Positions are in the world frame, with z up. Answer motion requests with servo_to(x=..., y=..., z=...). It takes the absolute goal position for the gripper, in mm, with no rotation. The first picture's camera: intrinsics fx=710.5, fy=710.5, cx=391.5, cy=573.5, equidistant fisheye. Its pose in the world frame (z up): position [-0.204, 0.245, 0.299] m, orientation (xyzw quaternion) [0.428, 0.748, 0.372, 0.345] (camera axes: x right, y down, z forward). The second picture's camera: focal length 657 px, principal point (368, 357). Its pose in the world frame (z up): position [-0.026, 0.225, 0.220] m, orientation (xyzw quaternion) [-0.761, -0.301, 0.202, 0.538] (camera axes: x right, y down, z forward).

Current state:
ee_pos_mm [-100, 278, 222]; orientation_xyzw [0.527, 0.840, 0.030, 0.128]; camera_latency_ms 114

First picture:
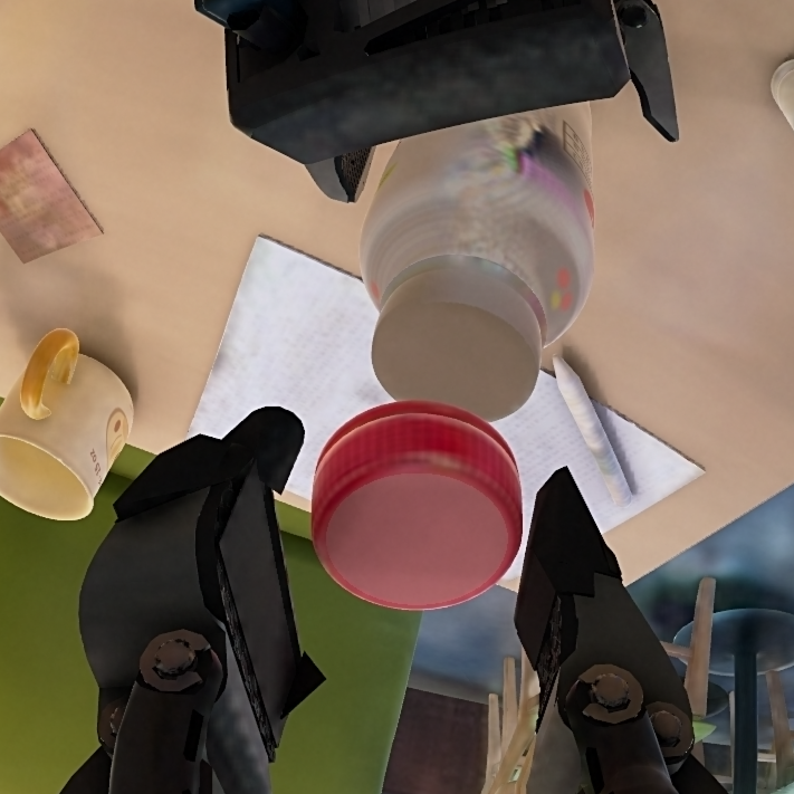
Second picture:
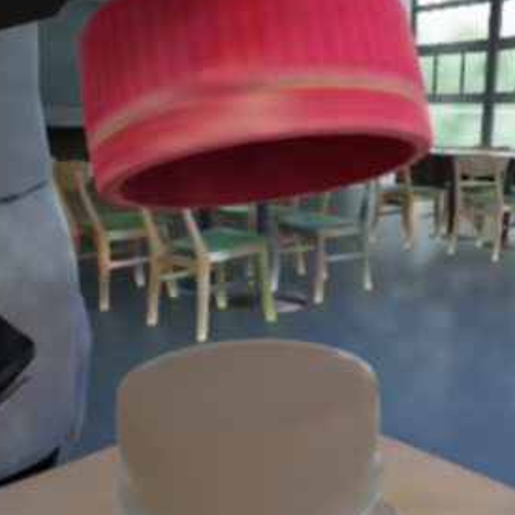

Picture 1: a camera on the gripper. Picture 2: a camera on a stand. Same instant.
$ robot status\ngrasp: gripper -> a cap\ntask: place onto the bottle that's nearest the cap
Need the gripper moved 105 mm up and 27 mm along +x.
servo_to(x=-73, y=278, z=327)
